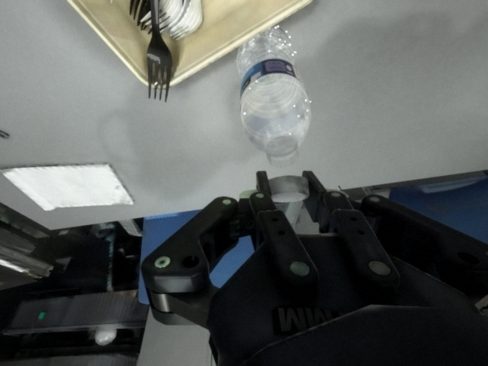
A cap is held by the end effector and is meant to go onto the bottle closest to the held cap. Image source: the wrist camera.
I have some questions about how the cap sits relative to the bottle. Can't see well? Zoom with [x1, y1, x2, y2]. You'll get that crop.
[240, 120, 340, 220]
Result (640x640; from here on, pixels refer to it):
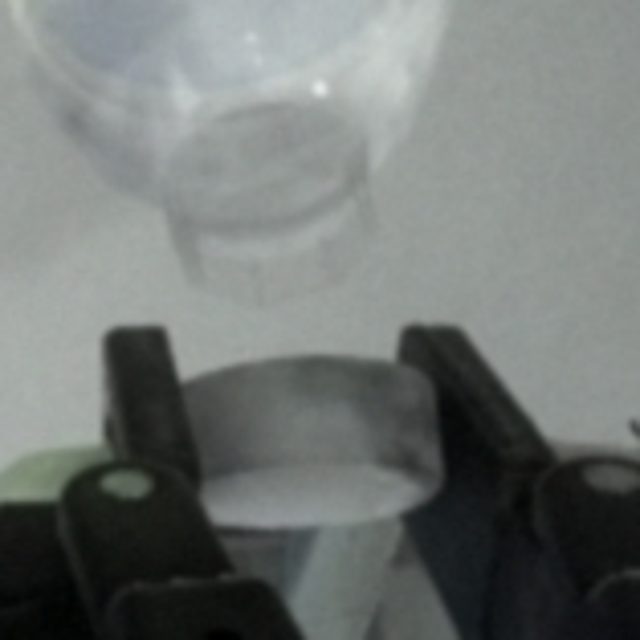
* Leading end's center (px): (293, 394)
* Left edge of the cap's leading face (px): (159, 406)
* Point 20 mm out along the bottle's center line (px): (298, 365)
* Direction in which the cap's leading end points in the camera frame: [-0.02, -0.96, 0.29]
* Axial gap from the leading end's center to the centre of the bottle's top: 20.2 mm
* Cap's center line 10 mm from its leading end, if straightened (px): (306, 467)
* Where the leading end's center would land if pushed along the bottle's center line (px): (270, 264)

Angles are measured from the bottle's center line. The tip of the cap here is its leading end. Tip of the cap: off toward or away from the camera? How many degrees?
Toward, 23°

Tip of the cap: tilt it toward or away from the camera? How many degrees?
Away, 23°

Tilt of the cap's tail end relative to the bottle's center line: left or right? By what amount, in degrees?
Left, 5 degrees

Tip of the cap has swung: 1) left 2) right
2

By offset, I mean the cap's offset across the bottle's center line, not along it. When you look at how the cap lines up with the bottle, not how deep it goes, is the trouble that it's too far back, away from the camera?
Yes

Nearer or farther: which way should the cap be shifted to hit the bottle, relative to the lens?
Nearer
